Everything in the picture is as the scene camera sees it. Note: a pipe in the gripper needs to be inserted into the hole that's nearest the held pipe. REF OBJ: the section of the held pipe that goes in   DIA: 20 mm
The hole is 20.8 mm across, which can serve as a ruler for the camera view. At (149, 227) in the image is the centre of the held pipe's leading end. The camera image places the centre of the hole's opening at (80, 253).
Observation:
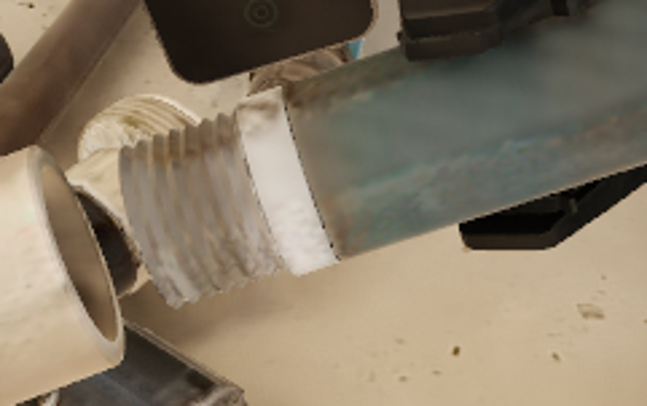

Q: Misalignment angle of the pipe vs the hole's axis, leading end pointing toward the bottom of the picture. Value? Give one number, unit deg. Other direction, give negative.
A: -3

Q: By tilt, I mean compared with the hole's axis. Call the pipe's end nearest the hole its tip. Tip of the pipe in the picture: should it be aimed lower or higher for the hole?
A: lower

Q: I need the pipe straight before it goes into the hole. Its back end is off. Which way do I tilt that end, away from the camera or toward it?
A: Away from the camera.

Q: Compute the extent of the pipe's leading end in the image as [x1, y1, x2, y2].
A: [116, 145, 180, 309]

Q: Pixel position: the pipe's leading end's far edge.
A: (166, 221)

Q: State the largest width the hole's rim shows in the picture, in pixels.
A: 181 px

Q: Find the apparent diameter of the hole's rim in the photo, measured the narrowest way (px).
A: 35 px

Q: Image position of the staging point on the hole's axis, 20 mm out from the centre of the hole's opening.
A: (240, 192)

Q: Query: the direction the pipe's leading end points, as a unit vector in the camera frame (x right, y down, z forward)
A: [-0.94, 0.31, 0.12]

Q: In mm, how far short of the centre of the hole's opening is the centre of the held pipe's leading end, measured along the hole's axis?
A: 9 mm

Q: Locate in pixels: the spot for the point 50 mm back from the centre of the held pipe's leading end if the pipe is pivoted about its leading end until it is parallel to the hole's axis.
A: (554, 70)

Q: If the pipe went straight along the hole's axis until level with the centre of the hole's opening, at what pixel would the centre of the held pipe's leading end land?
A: (80, 253)
